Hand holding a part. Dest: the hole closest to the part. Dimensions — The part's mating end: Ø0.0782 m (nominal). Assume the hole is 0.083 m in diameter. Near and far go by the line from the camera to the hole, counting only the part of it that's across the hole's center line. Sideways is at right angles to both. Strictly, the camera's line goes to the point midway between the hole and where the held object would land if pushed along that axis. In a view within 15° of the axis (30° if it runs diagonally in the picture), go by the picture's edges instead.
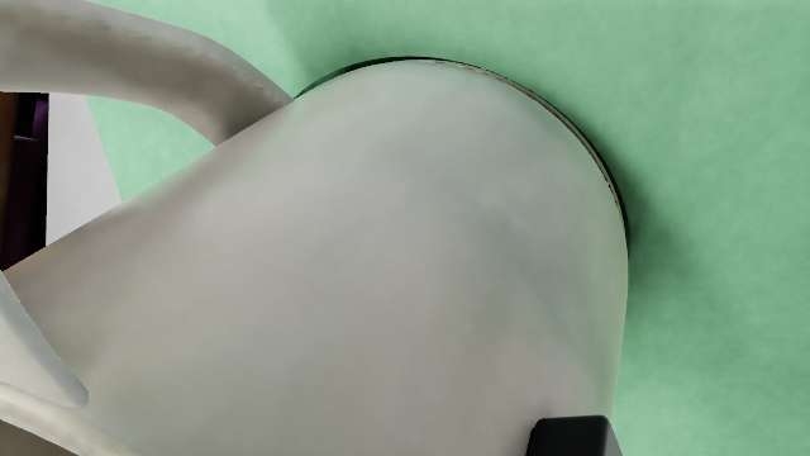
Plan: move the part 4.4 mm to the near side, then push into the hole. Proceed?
No. That move goes the wrong way. Swing the part's back end 4° right and 5° to the far side, pivoting on its leading end. Shift the part 4.4 mm to the far side. Then slide it straight in.
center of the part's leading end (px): (436, 240)
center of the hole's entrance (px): (430, 240)
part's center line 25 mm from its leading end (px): (394, 302)
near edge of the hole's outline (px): (510, 78)
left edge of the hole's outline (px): (259, 156)
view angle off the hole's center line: 38°
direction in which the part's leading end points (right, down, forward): [0.34, -0.44, 0.83]
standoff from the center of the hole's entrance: 4.6 mm
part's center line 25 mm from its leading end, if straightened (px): (399, 316)
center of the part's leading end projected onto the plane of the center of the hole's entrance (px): (442, 228)
